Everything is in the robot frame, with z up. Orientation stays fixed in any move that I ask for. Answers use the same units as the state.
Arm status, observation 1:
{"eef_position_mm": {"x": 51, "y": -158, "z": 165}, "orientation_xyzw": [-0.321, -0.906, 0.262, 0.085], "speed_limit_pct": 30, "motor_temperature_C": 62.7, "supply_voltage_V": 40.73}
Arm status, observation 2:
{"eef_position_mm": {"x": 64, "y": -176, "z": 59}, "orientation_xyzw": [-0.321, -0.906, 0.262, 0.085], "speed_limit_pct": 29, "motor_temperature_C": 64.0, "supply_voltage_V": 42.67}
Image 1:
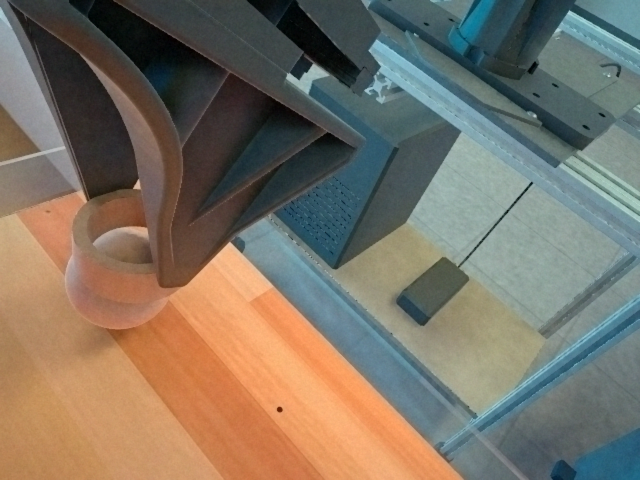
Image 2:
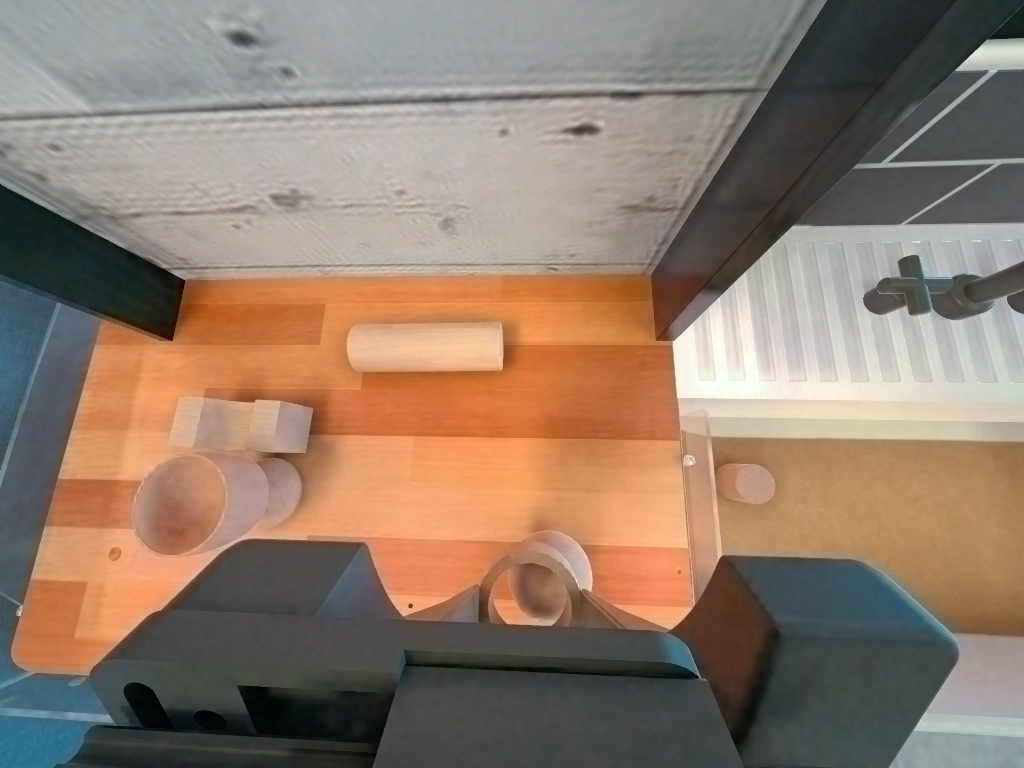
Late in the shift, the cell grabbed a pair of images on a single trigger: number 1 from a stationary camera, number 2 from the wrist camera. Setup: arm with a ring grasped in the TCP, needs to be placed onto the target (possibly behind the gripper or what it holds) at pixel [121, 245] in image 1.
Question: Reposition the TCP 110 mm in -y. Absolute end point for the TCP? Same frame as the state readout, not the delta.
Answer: {"x": 64, "y": -286, "z": 59}

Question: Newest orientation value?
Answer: [-0.321, -0.906, 0.262, 0.085]
